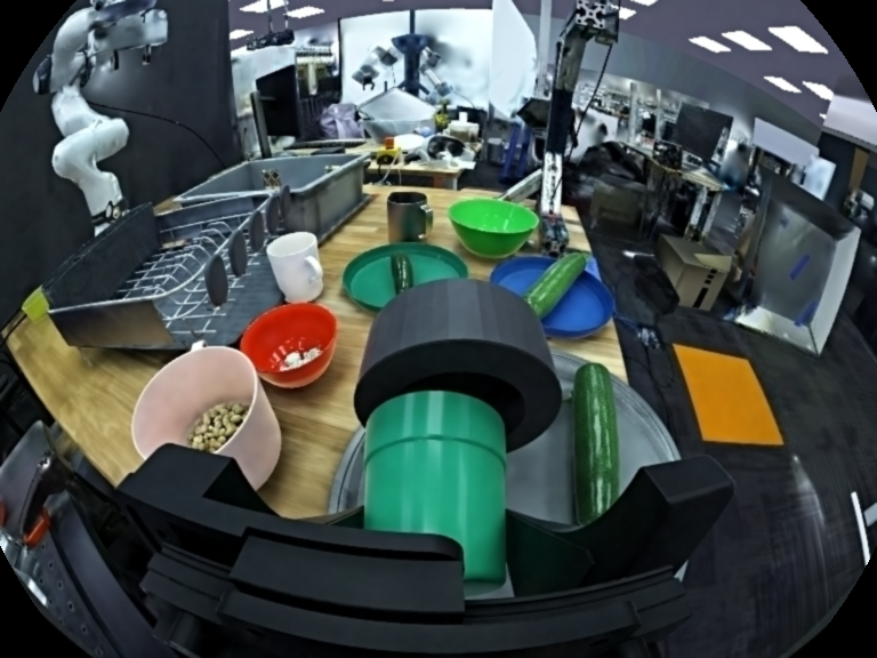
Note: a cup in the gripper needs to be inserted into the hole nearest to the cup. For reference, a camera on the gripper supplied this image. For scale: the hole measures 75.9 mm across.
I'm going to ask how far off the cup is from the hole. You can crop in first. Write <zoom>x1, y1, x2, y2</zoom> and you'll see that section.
<zoom>280, 290, 580, 590</zoom>
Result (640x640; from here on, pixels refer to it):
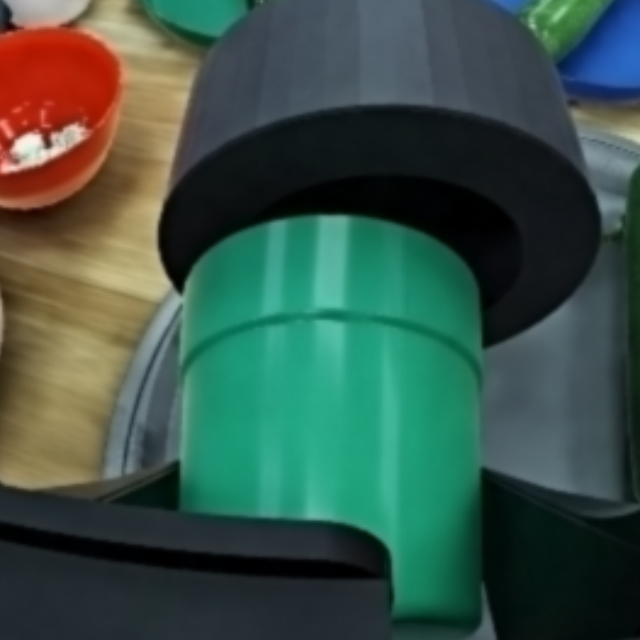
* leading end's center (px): (331, 312)
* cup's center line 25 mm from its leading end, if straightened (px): (329, 401)

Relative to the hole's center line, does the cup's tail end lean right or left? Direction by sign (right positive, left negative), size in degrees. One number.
1

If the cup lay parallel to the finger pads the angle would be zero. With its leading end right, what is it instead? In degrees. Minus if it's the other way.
-1

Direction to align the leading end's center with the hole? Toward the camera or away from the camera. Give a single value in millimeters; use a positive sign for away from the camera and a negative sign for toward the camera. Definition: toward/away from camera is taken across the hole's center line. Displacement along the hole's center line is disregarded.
-1.2
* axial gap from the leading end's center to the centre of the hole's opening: 12.0 mm
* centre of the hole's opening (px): (380, 270)
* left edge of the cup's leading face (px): (185, 309)
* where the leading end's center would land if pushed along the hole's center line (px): (332, 273)
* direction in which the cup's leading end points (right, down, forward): [0.00, -0.60, 0.80]

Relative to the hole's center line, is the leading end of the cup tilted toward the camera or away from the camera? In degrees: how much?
4° away

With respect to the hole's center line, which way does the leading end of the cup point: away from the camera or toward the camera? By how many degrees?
4° away
